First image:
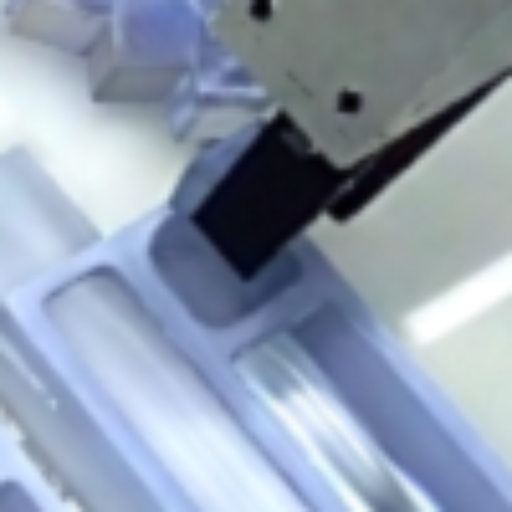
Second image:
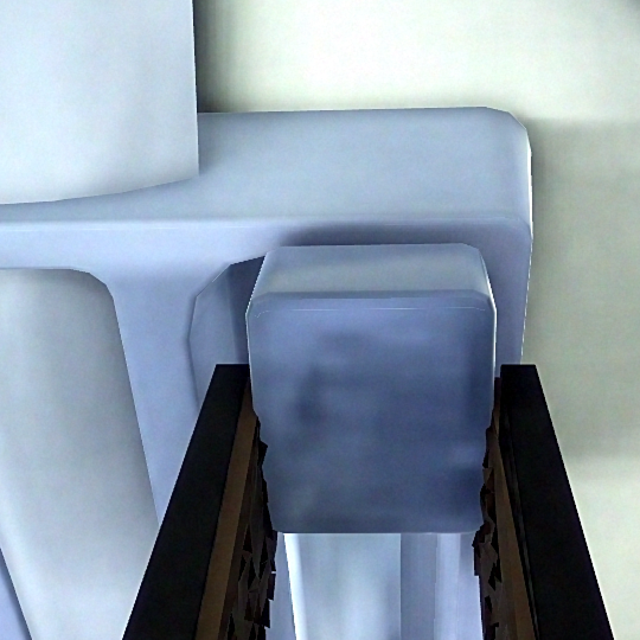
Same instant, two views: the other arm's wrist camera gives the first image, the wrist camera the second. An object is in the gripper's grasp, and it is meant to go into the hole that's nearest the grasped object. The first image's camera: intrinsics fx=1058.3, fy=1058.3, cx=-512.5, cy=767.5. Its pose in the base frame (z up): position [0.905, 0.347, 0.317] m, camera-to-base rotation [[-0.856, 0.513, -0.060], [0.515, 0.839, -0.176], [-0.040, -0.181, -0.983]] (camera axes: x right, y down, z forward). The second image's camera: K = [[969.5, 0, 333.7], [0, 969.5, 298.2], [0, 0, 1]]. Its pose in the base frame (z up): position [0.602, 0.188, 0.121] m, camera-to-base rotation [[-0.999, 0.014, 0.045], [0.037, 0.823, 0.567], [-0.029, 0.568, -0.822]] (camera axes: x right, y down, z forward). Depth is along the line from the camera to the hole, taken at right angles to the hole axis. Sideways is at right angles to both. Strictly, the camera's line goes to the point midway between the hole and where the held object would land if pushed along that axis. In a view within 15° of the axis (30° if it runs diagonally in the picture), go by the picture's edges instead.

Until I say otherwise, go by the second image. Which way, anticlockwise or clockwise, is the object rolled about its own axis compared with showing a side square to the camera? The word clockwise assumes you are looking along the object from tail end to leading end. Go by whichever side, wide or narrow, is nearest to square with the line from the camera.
anticlockwise
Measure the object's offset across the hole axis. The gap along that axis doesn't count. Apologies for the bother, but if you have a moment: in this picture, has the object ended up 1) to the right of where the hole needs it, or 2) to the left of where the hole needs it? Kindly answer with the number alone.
1
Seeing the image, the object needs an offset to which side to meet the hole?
The left
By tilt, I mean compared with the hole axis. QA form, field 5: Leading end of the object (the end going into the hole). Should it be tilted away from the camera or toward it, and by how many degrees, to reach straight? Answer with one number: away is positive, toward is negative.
-11°
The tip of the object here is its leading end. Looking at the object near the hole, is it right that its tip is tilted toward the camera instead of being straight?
No
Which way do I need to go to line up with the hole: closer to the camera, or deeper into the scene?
Deeper into the scene.
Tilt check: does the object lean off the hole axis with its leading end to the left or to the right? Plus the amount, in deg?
right, 2°
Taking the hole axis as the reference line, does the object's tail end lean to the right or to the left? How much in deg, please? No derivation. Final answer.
left, 2°
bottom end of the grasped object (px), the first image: [236, 215]
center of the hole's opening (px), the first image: [225, 262]
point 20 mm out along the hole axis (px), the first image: [269, 217]
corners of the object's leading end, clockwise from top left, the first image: [161, 207], [233, 163], [313, 223], [239, 269]
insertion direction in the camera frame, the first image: [0.04, 0.18, 0.98]
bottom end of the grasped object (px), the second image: [374, 355]
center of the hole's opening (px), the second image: [326, 384]
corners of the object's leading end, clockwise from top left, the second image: [262, 243], [483, 239], [478, 459], [277, 459]
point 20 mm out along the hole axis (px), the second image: [320, 487]
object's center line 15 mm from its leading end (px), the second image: [372, 413]
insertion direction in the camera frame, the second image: [0.03, -0.57, 0.82]
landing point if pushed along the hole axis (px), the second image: [374, 329]
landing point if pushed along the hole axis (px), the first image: [223, 228]
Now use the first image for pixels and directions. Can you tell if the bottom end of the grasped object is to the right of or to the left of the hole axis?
left
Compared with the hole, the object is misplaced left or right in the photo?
Left
